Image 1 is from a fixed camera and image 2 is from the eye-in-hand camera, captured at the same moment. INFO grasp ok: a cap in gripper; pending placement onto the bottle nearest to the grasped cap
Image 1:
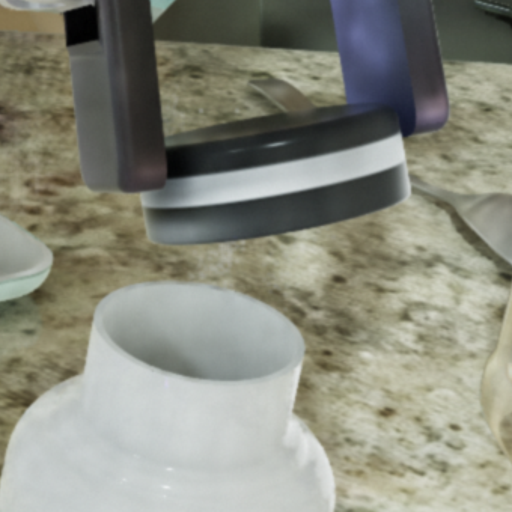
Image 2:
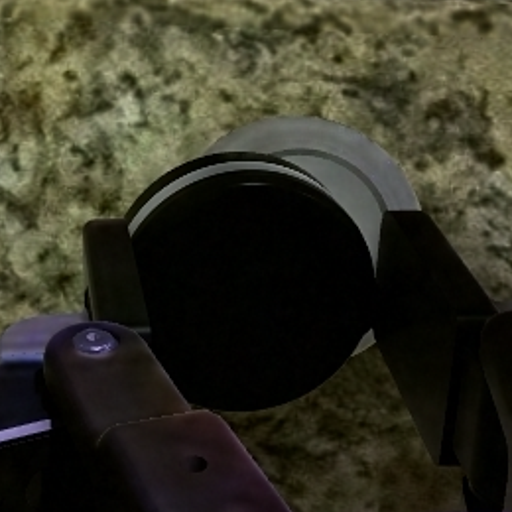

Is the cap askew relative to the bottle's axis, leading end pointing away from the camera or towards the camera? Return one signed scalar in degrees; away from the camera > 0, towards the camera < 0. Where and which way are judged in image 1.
-16
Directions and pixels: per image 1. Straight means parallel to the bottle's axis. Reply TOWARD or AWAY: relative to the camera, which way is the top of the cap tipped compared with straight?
AWAY
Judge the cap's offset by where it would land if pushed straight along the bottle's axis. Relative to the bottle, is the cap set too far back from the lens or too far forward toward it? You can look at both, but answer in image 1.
Too far back from the lens, 10.4 mm.
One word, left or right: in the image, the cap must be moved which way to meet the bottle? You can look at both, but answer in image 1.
left
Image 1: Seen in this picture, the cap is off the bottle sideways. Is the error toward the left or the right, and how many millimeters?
Toward the right, 8.4 mm
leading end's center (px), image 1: [280, 217]
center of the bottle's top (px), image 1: [200, 330]
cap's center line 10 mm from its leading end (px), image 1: [268, 152]
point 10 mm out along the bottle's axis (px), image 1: [211, 269]
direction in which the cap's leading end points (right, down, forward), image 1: [0.17, 0.99, 0.04]
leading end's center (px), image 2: [229, 266]
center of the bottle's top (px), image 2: [300, 236]
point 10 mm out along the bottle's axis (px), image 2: [303, 235]
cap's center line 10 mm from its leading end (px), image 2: [242, 291]
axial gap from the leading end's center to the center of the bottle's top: 15.8 mm
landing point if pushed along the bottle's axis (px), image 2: [230, 266]
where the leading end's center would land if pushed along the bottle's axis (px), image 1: [260, 310]
